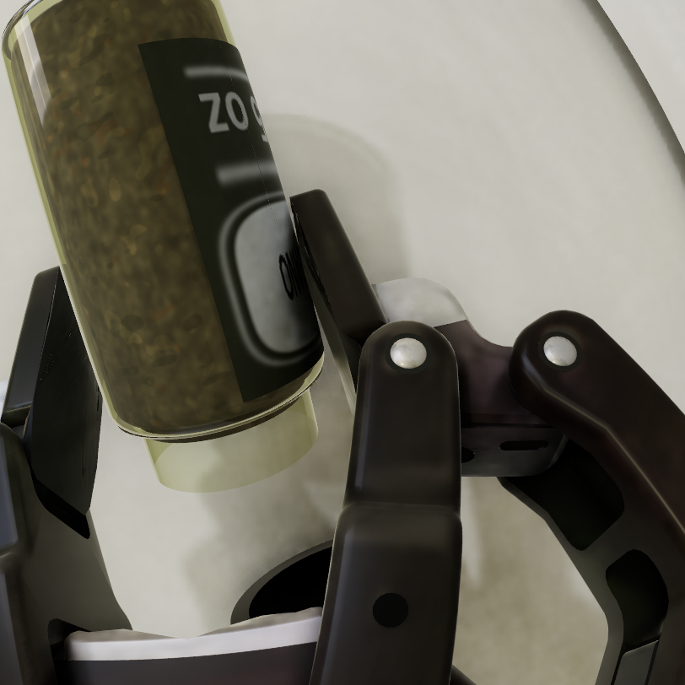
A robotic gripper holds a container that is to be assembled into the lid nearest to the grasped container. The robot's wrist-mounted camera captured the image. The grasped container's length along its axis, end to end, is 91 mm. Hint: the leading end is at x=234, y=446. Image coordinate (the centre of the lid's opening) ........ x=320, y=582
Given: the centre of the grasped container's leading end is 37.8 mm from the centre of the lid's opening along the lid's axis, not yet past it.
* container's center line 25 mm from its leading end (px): x=201, y=331
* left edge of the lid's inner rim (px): x=248, y=615
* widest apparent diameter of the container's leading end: 170 px
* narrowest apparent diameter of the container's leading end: 70 px
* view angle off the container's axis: 66 deg
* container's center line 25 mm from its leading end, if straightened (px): x=182, y=336

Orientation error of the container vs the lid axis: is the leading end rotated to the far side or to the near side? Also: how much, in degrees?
15 deg to the far side

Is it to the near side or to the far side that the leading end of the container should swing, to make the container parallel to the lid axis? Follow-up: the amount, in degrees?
15 deg to the near side

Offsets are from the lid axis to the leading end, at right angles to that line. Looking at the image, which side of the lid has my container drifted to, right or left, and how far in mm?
Left, 4 mm

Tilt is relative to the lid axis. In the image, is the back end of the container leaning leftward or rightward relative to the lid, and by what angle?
Rightward, 9°

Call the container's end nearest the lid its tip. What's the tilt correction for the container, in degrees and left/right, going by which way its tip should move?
9° right

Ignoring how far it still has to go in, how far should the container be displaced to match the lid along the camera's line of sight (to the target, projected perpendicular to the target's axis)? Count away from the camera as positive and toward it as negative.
+3 mm

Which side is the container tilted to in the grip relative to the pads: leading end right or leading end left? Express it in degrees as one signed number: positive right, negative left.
0
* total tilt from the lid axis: 18 deg
